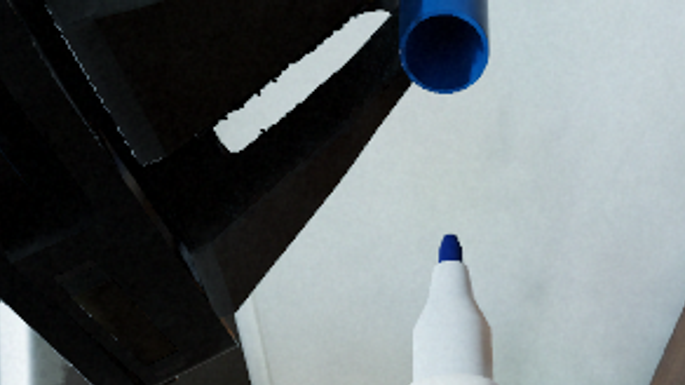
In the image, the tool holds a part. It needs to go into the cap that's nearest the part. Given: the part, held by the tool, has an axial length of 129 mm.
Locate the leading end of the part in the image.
(450, 234)

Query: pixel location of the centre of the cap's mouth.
(444, 54)

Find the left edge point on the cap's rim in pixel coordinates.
(404, 54)

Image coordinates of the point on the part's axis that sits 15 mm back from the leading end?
(451, 318)

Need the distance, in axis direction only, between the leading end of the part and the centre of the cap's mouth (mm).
30.0 mm

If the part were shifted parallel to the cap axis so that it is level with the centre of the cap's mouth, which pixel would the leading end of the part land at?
(449, 92)

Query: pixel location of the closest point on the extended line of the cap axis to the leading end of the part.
(444, 202)

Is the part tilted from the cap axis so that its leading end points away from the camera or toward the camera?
Toward

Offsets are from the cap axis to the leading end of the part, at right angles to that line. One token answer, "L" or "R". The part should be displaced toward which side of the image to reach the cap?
L

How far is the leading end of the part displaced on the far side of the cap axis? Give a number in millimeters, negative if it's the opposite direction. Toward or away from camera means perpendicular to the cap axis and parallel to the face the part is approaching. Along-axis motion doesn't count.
7.3

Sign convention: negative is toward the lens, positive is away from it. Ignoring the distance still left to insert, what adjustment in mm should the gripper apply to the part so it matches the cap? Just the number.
-7.3
